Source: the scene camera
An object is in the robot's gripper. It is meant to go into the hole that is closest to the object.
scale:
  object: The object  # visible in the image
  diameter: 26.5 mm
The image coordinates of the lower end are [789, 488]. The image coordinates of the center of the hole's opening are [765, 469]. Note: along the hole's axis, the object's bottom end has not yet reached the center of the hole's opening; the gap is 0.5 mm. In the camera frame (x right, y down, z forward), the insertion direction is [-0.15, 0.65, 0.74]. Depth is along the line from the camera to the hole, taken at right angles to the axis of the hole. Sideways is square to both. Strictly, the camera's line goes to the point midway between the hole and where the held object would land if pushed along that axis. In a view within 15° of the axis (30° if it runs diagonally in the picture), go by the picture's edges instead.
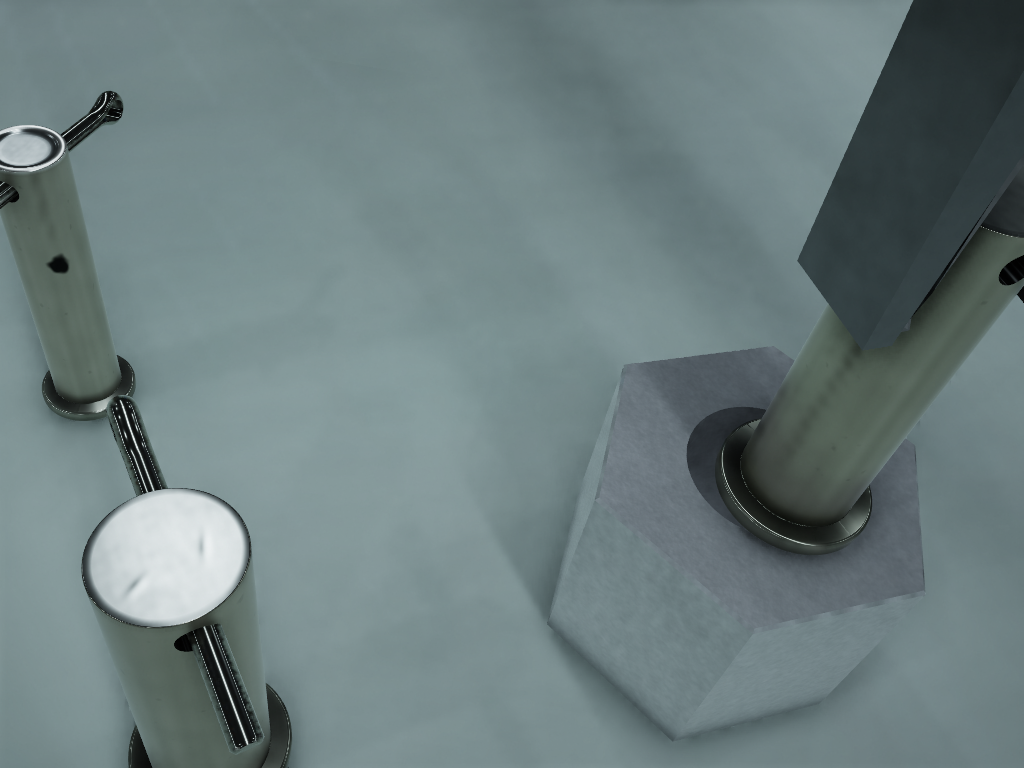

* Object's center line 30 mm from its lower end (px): [866, 373]
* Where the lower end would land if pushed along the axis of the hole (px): [788, 490]
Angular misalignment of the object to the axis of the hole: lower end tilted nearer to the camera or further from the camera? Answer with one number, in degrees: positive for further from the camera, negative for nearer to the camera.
0
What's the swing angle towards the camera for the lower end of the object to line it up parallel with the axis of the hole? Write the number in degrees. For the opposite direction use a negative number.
0
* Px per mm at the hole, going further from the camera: 4.3
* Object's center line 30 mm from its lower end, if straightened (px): [864, 372]
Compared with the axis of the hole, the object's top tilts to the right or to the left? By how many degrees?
Right, 1°
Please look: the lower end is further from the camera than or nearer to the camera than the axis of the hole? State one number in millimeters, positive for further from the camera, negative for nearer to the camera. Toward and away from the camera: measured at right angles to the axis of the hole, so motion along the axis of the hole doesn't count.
-1
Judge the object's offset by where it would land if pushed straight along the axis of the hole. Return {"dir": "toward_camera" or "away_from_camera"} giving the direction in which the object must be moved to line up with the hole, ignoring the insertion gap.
{"dir": "away_from_camera"}
